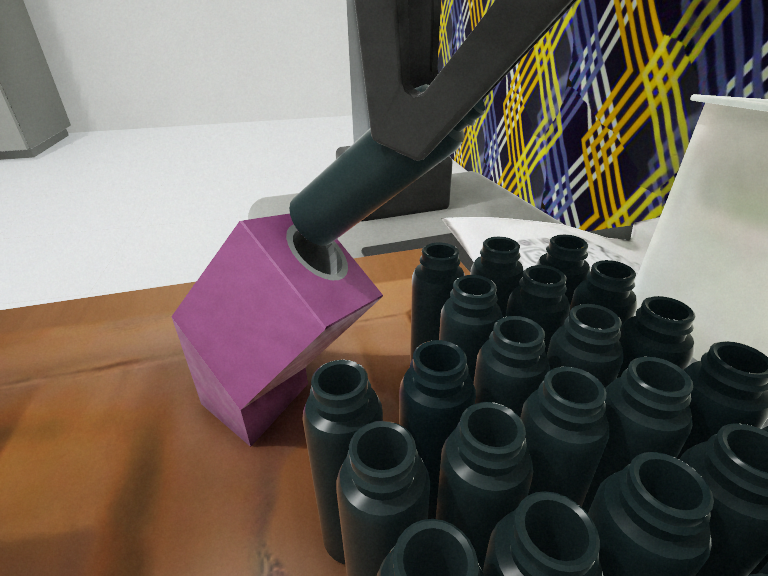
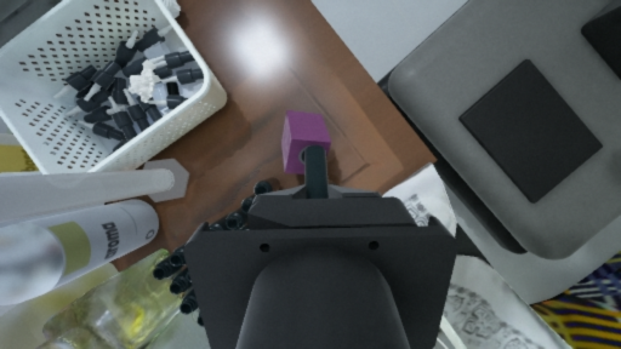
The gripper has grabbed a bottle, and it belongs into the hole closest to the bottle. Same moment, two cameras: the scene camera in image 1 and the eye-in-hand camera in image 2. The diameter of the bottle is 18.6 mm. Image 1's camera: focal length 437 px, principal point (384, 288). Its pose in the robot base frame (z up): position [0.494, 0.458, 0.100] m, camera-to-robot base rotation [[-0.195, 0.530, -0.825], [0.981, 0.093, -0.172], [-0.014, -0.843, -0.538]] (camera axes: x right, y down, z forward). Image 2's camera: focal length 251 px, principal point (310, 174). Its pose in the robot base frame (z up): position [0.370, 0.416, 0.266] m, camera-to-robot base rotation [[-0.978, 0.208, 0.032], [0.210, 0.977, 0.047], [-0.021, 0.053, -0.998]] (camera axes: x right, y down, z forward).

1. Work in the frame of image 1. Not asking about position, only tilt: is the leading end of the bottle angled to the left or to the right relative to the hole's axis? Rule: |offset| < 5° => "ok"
Left
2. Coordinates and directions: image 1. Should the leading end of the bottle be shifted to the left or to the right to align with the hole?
Right
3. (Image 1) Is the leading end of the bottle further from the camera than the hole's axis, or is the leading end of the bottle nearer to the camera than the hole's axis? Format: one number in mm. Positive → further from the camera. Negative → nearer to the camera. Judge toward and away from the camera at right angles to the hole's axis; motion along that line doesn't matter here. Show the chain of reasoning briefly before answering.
Image 1: leading end at (312, 221), hole at (318, 251)
Image 2: leading end at (315, 151), hole at (311, 155)
Let g be the gap along the axis, d the offset away from image 1's camera, and s the offset to the right in image 1
s ≈ -7.9 mm
In image 1 it looks 5.9 mm out along the axis: 0.85 g + 0.53 d + 0.02 s = 5.9
In image 2 it looks 3.8 mm across the axis (right is positive): 1.0 d - 0.05 s = 3.8
Solving: g = 5.0 mm, d = 3.4 mm
=> 3.4
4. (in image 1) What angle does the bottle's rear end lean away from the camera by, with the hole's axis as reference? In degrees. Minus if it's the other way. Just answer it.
-9
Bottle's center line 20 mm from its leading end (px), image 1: (352, 188)
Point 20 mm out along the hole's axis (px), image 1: (355, 210)
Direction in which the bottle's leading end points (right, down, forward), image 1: [-0.70, 0.41, 0.58]
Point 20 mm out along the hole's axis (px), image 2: (315, 169)
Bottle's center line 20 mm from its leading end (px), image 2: (315, 169)
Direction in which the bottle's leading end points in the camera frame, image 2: [-0.02, -0.79, 0.61]
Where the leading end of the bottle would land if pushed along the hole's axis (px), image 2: (314, 148)
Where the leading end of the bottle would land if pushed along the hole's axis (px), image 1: (303, 231)
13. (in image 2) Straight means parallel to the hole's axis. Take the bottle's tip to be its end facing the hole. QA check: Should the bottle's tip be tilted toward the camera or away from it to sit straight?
The tip should be tilted 8° away from the camera.
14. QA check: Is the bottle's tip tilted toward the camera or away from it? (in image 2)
The tip is tilted 8° toward the camera.
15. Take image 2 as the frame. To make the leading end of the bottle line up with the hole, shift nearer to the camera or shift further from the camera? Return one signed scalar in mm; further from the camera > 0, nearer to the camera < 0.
7.6
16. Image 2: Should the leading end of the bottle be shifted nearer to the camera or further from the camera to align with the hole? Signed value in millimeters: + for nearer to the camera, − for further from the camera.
-7.6
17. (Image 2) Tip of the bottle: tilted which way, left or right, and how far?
9° to the right
